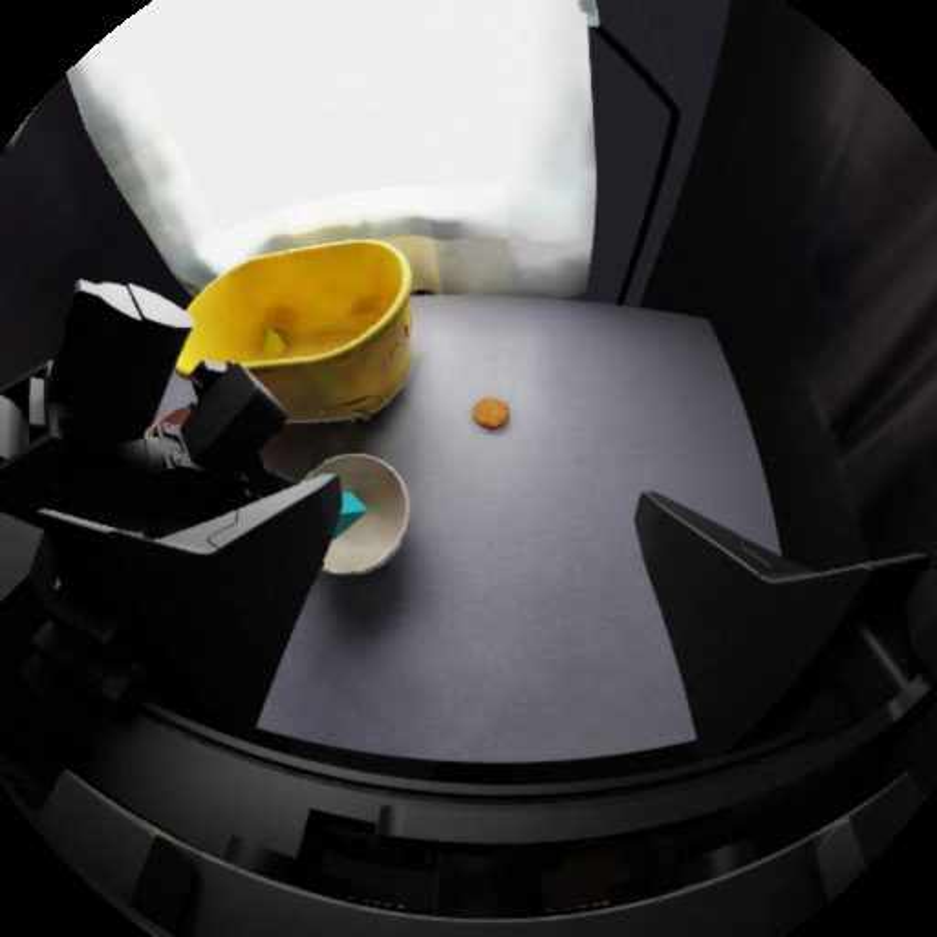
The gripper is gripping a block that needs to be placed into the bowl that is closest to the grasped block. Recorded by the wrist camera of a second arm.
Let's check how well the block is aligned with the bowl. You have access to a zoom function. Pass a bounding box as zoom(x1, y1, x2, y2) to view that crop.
zoom(250, 410, 500, 660)
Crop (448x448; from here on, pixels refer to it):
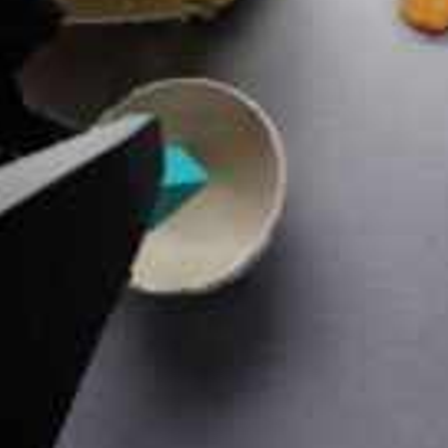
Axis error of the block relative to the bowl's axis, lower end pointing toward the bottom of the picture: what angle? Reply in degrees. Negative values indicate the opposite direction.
11
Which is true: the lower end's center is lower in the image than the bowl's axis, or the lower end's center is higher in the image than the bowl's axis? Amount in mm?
lower, 8 mm
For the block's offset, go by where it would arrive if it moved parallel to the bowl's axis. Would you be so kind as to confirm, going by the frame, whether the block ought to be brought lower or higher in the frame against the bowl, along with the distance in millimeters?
Higher, 8 mm
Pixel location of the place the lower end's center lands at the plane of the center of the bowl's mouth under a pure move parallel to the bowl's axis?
(171, 196)
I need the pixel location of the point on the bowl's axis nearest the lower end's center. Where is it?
(166, 174)
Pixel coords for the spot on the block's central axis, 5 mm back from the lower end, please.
(162, 185)
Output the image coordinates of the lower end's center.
(165, 190)
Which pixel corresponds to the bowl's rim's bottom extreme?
(160, 289)
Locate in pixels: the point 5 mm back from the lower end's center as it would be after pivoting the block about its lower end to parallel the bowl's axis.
(162, 186)
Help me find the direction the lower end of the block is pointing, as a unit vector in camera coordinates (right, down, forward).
[0.06, 0.59, 0.80]
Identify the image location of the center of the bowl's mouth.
(171, 180)
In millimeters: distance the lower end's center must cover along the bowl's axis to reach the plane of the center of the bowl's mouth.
Hard to tell at this size: probably 0 to 30 mm. A closer look would help.
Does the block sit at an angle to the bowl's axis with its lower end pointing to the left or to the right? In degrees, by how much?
right, 2 degrees
